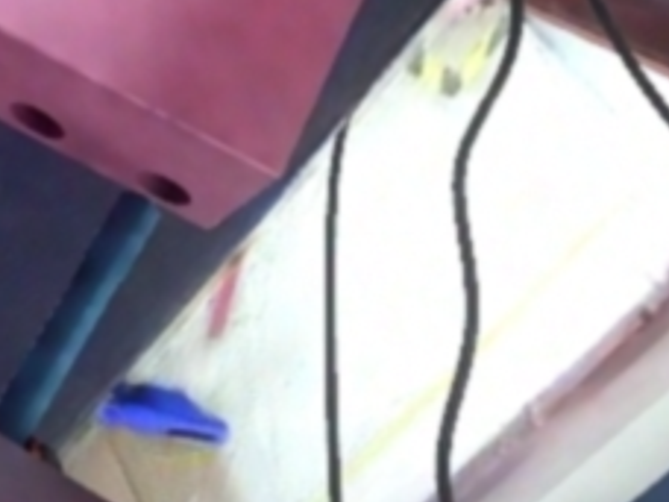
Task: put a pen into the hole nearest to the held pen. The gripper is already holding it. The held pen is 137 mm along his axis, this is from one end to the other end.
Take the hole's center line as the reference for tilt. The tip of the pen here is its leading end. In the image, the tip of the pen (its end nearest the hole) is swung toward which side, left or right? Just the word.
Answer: right

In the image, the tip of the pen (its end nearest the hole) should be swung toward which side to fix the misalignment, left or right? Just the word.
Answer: left

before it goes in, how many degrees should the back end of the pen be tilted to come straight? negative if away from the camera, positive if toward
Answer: -4.9°

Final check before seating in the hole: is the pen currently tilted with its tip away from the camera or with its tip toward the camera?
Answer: It is tilted with its tip 4.9° away from the camera.

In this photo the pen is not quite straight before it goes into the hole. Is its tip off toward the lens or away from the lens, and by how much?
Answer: Away from the lens, 4.9°

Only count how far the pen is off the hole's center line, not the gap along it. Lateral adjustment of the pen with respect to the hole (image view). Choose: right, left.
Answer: Right

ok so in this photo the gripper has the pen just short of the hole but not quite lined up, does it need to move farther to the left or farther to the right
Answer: farther to the right

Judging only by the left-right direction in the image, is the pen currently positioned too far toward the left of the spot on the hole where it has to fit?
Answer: Yes
